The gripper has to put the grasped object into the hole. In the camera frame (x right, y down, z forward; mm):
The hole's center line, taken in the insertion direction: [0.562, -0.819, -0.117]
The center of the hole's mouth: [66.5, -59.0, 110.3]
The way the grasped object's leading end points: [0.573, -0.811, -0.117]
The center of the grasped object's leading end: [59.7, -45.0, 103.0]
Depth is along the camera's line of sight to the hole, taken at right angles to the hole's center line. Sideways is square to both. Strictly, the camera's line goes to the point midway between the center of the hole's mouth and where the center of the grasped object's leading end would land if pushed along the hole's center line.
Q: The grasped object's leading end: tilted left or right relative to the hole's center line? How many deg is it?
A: 0.7° right

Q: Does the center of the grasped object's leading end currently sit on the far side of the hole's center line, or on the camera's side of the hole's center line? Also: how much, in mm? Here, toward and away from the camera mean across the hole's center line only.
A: 8.4 mm to the camera's side

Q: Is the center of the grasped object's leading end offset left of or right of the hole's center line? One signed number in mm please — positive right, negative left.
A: 4.0
